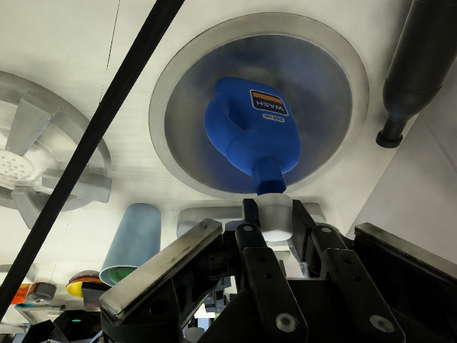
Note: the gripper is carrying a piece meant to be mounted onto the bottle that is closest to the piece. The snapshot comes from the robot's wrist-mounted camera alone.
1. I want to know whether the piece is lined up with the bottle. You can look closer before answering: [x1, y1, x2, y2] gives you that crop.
[230, 140, 330, 240]
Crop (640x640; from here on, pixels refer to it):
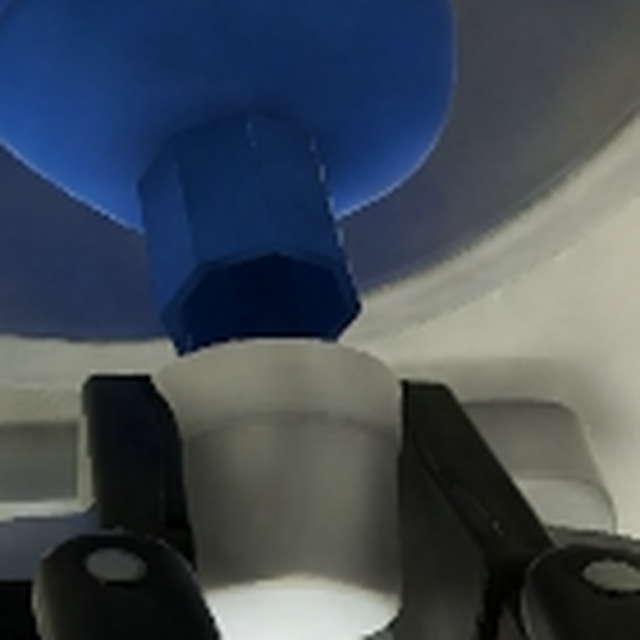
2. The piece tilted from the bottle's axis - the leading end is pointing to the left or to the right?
Right
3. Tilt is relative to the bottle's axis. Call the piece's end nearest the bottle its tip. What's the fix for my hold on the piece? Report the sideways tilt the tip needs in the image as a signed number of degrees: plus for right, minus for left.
-8.6°
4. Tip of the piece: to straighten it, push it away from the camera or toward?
Away
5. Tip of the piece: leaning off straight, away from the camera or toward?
Toward
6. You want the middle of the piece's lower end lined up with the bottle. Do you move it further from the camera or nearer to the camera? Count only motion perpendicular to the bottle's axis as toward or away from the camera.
Nearer
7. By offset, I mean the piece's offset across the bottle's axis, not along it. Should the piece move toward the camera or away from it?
toward
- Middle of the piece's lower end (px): (270, 392)
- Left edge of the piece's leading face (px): (144, 401)
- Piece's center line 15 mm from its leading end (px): (279, 536)
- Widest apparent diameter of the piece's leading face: 257 px
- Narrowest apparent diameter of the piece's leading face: 105 px
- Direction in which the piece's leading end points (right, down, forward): [0.03, -0.86, 0.51]
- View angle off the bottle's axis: 49.4 deg
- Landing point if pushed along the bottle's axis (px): (263, 362)
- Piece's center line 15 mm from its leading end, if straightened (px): (299, 516)
